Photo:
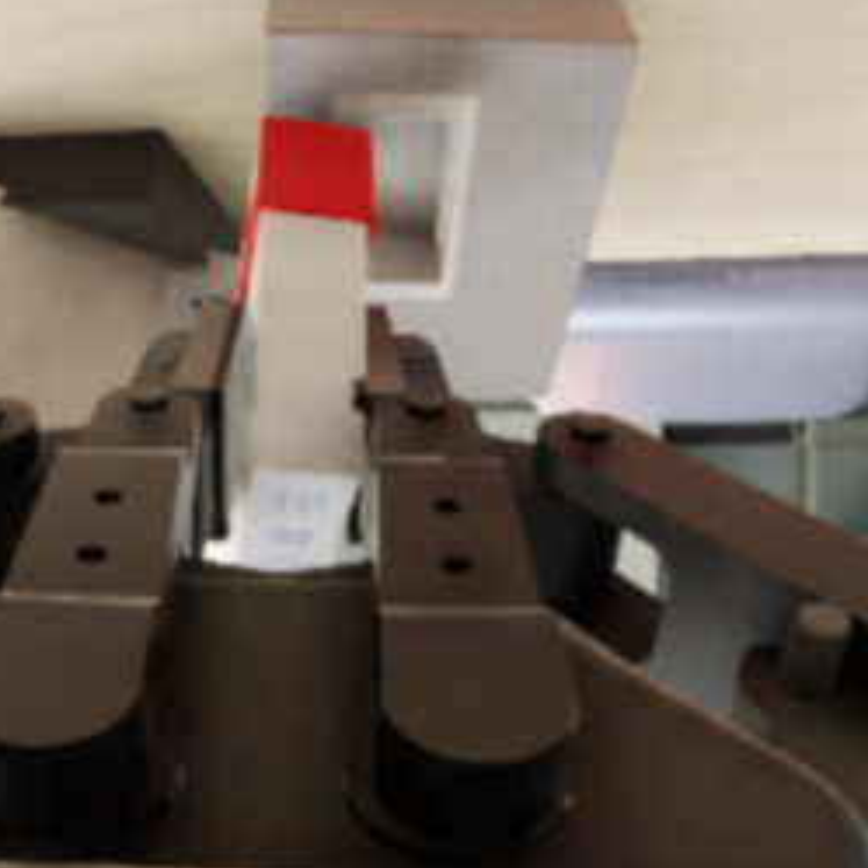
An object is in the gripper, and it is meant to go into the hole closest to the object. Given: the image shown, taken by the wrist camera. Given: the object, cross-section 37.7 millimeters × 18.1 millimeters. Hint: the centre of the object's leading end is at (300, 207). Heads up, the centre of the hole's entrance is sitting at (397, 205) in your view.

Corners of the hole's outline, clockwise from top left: (344, 113), (464, 116), (441, 283), (338, 283)
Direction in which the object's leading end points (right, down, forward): [0.01, -0.68, 0.73]
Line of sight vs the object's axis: 41°
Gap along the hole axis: 4.2 mm
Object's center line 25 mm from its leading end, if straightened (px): (297, 311)
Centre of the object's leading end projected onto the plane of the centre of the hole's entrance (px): (300, 191)
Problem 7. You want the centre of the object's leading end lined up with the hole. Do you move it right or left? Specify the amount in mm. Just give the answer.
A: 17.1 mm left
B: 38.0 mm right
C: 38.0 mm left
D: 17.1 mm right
D
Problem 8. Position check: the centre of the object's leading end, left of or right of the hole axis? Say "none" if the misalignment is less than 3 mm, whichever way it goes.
Left
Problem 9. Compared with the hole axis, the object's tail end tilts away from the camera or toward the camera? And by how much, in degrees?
1° away
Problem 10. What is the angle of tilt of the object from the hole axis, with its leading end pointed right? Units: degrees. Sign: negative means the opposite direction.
0
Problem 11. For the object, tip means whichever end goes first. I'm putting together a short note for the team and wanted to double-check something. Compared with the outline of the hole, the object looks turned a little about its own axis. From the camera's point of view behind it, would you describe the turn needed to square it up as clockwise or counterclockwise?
Counterclockwise
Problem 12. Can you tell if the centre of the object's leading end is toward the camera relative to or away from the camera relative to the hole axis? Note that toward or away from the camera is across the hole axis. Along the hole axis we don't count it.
Toward
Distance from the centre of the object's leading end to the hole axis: 17.6 mm
